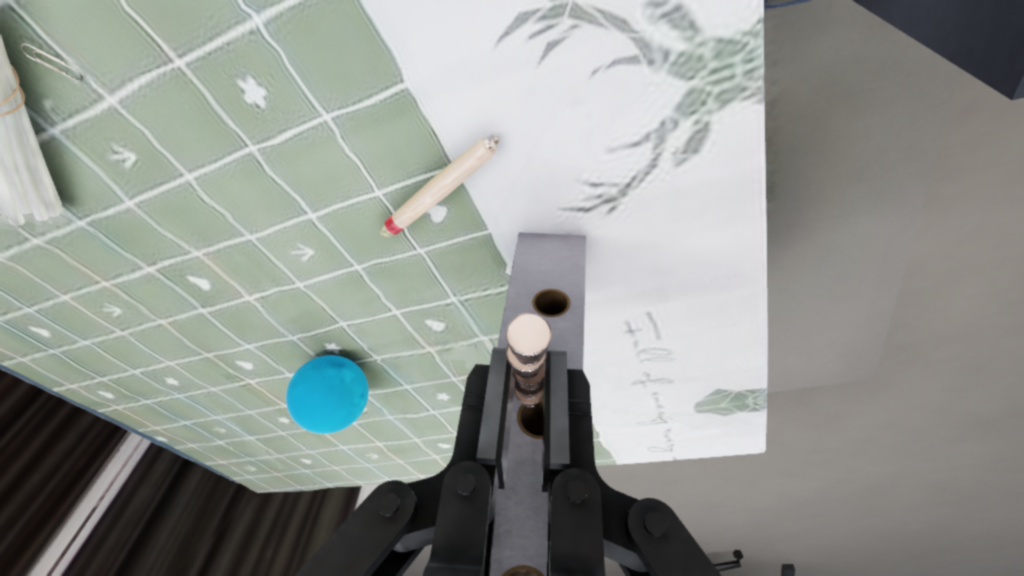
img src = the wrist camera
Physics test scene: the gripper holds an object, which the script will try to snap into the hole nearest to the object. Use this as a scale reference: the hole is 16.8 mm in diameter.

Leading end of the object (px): (529, 397)
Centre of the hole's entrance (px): (540, 416)
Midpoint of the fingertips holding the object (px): (528, 382)
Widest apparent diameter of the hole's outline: 40 px
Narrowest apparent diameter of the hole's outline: 37 px
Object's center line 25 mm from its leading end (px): (529, 383)
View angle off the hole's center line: 28 deg
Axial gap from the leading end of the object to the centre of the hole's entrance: 8.6 mm
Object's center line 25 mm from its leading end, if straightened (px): (528, 363)
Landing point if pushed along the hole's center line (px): (530, 408)

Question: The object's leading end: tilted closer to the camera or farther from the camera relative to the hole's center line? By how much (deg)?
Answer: 18 deg farther

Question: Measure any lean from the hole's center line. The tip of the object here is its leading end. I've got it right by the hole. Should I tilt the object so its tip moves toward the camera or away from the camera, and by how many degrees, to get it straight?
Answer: Tip toward the camera, 18°

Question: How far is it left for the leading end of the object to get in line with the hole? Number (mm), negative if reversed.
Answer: -4.3

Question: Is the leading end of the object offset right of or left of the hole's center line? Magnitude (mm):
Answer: 4.3 mm left

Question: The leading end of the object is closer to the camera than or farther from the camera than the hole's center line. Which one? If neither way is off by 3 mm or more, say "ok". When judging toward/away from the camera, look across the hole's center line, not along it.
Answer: Farther

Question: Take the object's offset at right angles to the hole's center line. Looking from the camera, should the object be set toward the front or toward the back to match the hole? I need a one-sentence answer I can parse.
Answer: It should be set toward the front.
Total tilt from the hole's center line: 18 deg
